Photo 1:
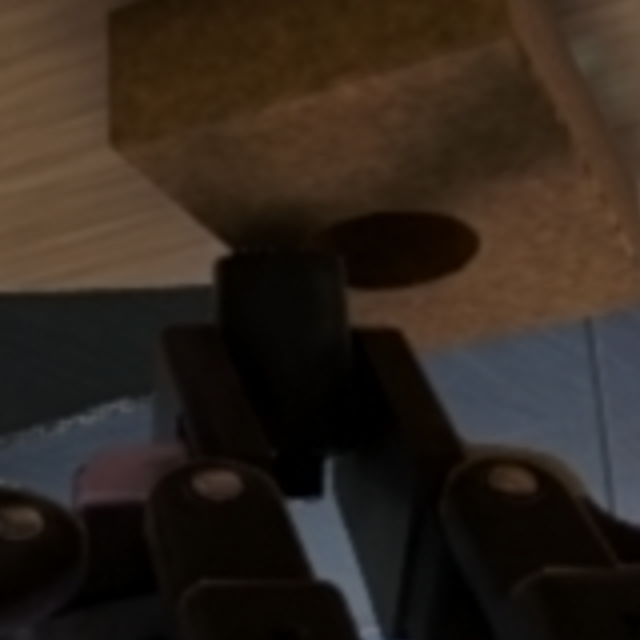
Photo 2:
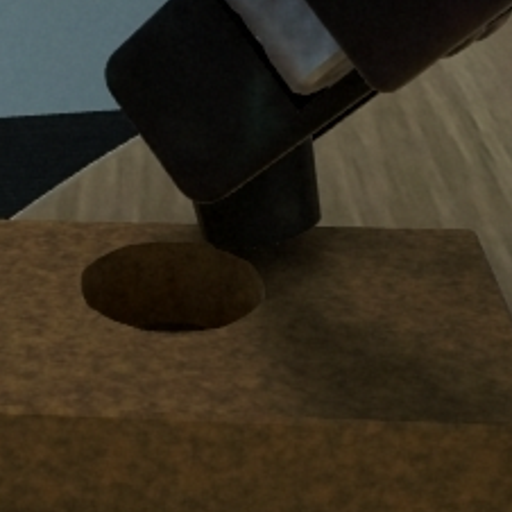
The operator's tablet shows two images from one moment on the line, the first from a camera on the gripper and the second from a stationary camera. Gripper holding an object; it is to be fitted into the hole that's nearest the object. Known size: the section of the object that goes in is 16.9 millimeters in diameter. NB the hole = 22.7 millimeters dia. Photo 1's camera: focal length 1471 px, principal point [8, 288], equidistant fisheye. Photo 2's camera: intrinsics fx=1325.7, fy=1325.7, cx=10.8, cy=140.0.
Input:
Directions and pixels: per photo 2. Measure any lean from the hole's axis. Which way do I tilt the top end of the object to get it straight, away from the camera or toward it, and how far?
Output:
Toward the camera, 7 degrees
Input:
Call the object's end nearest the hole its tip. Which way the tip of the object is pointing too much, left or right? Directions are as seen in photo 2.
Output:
It points too much to the right.
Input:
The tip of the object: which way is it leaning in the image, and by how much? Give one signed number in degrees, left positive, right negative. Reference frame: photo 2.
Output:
-13°
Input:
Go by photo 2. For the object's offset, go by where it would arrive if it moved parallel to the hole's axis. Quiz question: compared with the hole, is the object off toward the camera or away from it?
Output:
Away from it
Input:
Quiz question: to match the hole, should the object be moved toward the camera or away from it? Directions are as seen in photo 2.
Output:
Toward it
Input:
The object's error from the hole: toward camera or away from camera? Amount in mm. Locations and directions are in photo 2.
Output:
Away from camera, 10.7 mm.
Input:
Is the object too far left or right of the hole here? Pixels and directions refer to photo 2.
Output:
right
